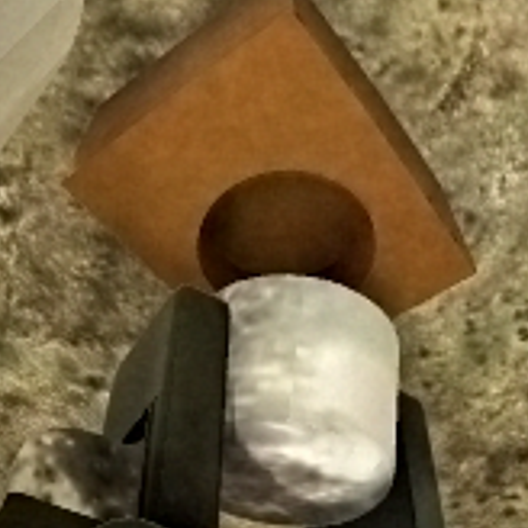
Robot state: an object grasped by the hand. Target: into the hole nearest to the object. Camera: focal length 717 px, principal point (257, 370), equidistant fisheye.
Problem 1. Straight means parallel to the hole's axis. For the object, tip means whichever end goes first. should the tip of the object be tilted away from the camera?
yes
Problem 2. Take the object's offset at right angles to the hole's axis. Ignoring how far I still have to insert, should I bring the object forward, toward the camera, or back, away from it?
I should bring it back.
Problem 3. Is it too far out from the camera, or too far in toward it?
Too far in toward the camera, 3.8 mm.
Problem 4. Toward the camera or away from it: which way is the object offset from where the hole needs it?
Toward
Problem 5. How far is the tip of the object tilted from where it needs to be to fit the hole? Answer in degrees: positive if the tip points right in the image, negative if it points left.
+9°
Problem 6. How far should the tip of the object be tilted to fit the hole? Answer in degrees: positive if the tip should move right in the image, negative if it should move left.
-9°
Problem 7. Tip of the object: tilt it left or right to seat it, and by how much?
Left by 9°
